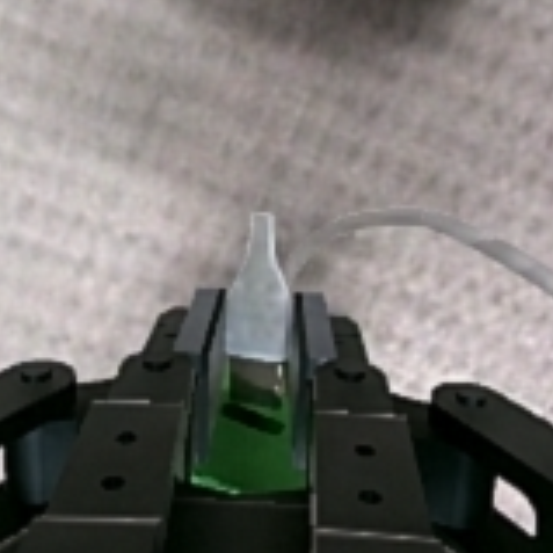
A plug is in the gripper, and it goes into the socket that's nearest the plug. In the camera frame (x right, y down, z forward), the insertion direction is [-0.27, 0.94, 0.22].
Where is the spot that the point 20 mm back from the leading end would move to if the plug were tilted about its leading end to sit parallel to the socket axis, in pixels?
(280, 323)

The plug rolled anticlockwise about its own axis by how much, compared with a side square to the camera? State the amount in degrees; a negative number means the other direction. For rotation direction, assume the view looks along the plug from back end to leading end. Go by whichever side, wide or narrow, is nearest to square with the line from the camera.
-19

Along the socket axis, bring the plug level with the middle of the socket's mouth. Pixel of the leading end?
(250, 422)

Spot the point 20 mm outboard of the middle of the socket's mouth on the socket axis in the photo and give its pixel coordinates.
(274, 340)

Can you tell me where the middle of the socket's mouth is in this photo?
(251, 418)

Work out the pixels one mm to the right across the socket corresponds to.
4.3

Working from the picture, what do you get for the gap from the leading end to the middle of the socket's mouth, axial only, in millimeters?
5.0

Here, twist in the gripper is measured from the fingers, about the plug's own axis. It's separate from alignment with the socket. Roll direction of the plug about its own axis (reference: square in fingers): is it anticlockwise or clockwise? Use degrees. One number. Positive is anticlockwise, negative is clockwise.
-18

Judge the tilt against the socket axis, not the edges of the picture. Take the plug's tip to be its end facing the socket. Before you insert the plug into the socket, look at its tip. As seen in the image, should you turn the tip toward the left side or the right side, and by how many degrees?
The left side, 14 degrees

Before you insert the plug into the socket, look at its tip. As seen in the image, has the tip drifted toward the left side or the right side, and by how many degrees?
The right side, 14 degrees

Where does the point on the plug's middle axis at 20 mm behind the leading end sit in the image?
(259, 320)

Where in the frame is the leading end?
(256, 403)

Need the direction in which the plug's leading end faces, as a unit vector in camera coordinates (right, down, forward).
[-0.03, 0.98, 0.20]
